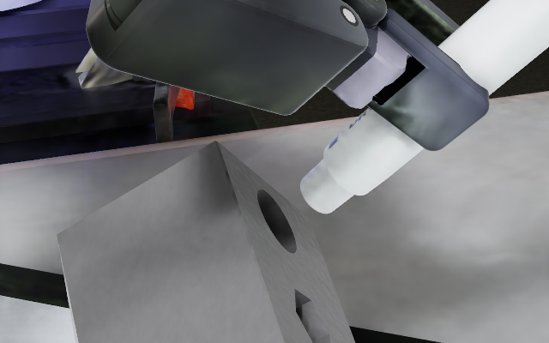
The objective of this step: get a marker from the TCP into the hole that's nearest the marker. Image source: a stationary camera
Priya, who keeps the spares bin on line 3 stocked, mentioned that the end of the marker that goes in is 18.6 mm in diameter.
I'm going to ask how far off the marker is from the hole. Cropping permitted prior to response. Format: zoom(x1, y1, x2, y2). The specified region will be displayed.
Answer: zoom(200, 103, 440, 343)
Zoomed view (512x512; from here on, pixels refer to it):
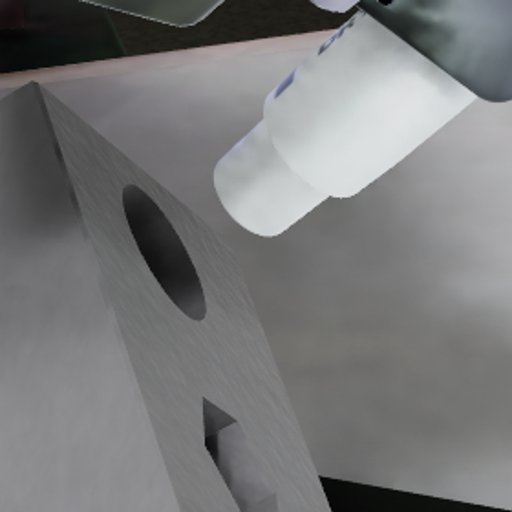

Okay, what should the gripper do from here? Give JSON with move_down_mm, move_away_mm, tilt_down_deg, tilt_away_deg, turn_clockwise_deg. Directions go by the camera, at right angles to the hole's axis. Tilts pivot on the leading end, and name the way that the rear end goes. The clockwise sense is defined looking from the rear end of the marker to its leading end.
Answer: {"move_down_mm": 0.8, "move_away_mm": 0.1, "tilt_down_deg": 9, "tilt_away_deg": 20, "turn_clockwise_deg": 0}
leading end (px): (246, 199)
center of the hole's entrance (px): (164, 252)
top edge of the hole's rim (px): (126, 184)
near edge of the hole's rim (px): (146, 262)
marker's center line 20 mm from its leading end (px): (342, 118)
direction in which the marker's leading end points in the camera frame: [-0.62, 0.56, 0.55]
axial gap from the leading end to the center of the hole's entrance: 14.1 mm
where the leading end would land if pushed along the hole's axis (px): (161, 247)
